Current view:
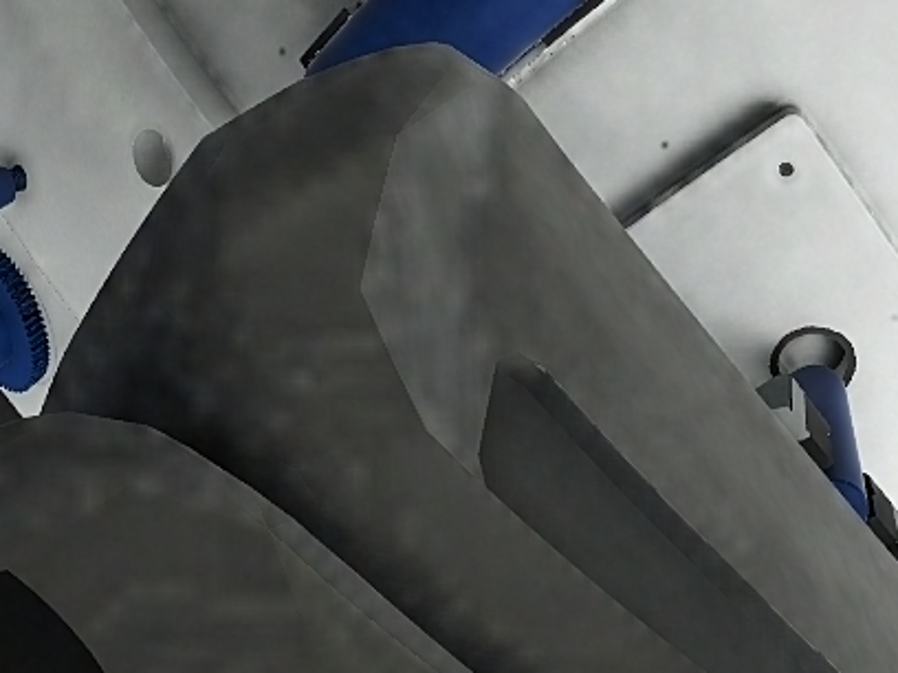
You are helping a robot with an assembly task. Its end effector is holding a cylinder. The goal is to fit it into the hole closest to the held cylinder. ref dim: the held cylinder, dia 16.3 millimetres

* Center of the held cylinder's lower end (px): [813, 393]
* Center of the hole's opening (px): [813, 364]
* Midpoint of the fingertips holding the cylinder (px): [814, 458]
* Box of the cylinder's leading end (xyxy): [781, 363, 845, 421]
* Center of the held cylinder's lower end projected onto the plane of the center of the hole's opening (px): [812, 380]
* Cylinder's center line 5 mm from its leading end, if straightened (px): [814, 404]
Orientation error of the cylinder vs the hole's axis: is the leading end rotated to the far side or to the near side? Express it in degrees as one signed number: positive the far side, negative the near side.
+5
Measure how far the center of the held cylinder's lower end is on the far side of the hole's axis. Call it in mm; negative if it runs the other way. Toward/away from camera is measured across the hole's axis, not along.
+4.7
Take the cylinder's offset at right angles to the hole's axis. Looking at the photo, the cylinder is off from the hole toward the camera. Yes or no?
No
